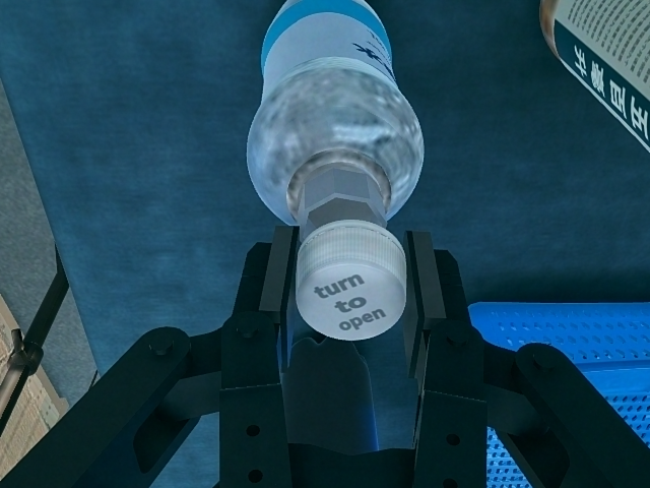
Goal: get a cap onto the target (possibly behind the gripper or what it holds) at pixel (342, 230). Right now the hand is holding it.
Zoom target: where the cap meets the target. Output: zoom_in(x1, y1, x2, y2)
zoom_in(270, 180, 440, 350)
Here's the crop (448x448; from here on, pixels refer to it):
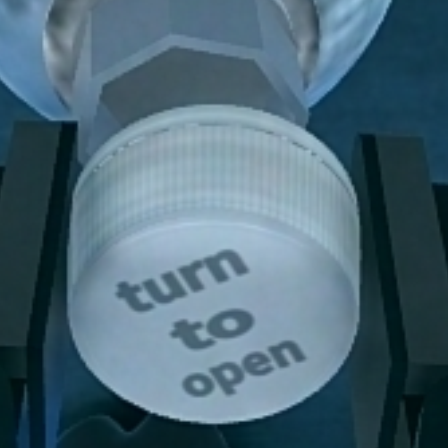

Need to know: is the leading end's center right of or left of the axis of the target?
Right

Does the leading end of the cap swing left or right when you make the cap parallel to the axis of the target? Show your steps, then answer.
Leading end at (213, 221)
10 mm back along its center line: (213, 281)
If it were straight, that would be at (220, 281)
The difference has a component of 7.1 px left
At about 9.73 px/mm, that's 7.1 / 9.73 = 0.7 mm
Its rear end leans asin(0.7 / 10) = 4° that way, so its leading end points right
Final answer: Left

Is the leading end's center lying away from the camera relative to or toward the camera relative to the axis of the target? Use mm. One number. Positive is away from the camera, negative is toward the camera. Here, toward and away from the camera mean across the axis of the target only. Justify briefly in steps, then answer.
Leading end at (213, 221), target at (191, 133)
Gap along the axis ≈ 4.8 mm
Pushed straight on, it lands at (210, 194)
Its miss has a component of 62.8 px away from the camera
Scale that way ≈ 7.4 px/mm
Offset = 62.8 / 7.4 = 8.5 mm
Final answer: 8.5
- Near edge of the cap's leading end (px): (202, 102)
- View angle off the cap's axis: 39°
